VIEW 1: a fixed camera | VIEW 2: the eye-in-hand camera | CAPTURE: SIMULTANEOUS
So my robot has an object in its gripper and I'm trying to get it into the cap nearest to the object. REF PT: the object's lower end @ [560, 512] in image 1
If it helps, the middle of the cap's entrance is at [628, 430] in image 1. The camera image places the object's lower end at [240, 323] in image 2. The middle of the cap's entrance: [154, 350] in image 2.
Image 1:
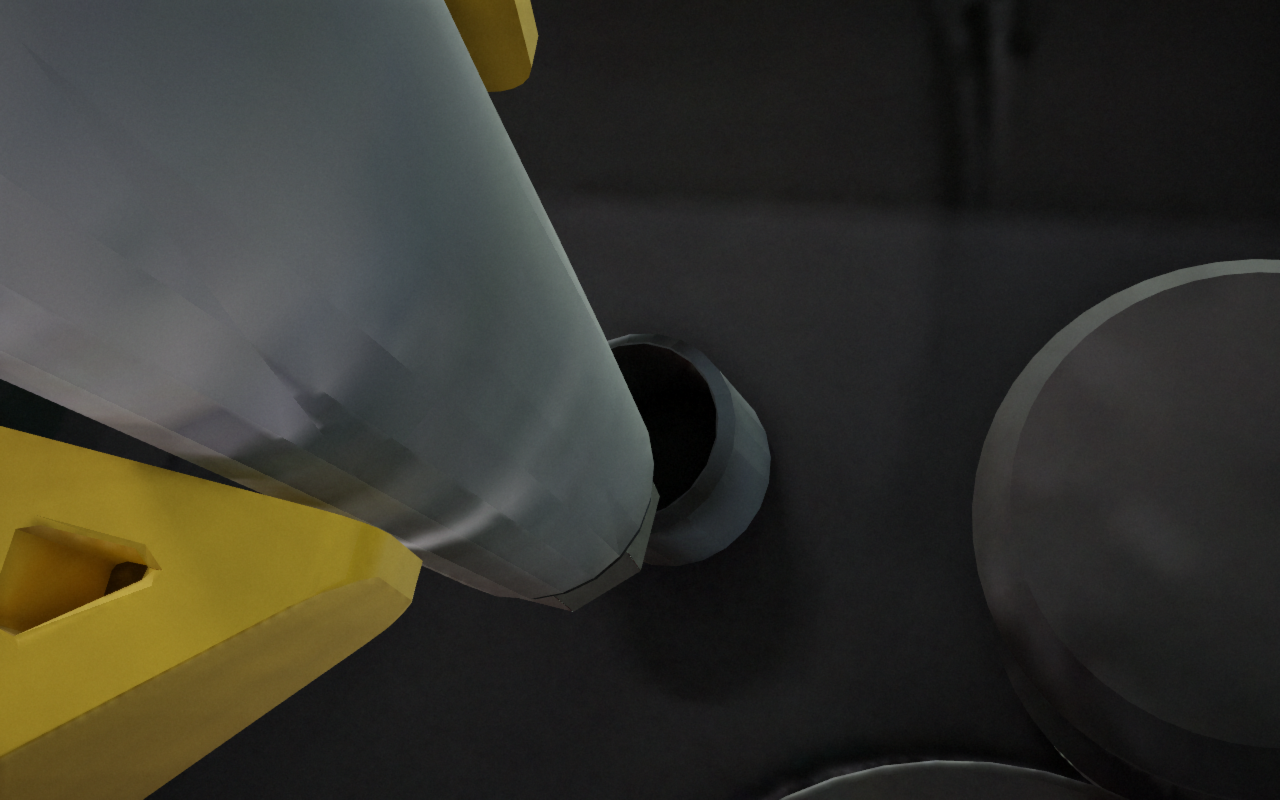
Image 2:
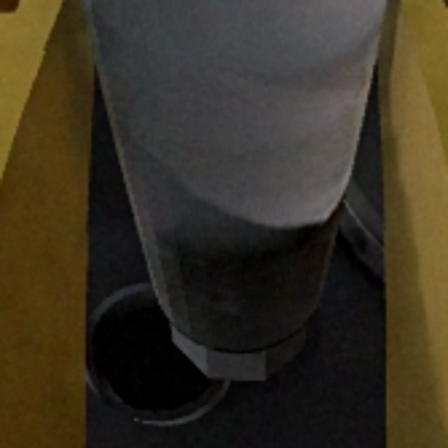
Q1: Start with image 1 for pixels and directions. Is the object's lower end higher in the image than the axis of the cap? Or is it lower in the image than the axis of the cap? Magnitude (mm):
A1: 14.8 mm lower
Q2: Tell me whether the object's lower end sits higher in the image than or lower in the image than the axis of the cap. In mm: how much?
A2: 14.8 mm lower
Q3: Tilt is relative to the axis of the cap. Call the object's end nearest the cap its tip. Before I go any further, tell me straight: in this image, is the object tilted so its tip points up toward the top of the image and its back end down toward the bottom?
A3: Yes
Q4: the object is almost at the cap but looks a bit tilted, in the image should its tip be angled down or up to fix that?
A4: its tip should be angled down.
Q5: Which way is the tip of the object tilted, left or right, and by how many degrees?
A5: Left, 13 degrees
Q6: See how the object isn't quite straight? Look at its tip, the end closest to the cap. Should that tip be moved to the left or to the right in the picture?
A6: Right
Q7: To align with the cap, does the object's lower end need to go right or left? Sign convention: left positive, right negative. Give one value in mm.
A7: -0.4
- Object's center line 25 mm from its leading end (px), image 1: [513, 456]
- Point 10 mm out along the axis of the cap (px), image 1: [598, 404]
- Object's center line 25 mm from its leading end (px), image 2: [238, 257]
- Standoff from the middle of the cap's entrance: 19.4 mm
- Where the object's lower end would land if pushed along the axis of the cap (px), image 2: [241, 337]
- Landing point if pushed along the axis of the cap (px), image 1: [625, 551]
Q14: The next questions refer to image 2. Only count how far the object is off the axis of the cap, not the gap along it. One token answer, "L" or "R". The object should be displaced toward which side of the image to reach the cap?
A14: L
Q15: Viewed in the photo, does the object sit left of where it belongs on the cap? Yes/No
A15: No
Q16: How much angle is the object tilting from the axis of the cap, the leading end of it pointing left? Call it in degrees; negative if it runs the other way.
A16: 0
